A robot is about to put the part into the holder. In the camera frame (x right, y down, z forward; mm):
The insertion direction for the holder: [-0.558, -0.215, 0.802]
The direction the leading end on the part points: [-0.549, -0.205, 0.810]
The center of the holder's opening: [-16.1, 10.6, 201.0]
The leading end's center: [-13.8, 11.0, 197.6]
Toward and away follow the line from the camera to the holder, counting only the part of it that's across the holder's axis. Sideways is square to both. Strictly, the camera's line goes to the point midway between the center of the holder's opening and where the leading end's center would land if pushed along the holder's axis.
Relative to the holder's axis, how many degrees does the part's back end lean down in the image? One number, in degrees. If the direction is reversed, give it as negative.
-0.2

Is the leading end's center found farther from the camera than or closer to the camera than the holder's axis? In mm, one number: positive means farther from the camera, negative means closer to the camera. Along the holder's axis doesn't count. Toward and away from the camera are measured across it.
-0.2

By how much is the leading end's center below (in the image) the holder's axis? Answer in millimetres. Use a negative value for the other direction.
-0.5

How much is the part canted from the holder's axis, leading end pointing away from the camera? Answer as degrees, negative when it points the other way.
0.9
